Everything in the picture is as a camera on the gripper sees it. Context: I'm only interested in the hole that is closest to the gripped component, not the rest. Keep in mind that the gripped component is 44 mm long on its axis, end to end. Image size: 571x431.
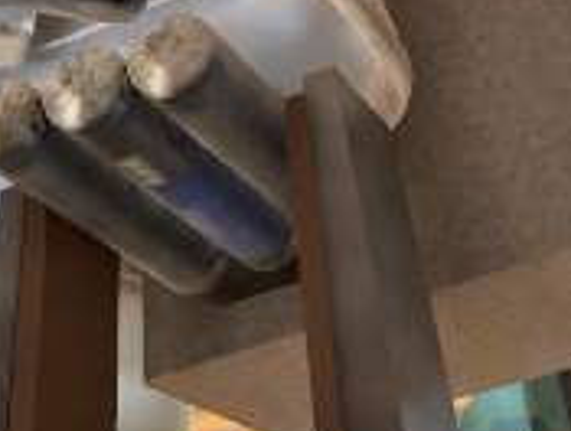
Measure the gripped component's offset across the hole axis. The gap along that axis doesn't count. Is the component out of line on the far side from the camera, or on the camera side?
On the camera side, 6.0 mm.
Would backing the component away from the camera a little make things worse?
No
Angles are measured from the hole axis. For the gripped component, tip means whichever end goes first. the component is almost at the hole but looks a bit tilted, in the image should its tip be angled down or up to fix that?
its tip should be angled up.
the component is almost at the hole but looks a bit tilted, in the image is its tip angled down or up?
its tip is angled down.
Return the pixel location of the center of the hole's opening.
[290, 245]
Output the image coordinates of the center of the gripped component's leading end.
[274, 237]
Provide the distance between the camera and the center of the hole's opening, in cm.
16.7 cm
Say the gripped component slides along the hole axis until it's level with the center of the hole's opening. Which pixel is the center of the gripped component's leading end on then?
[319, 267]
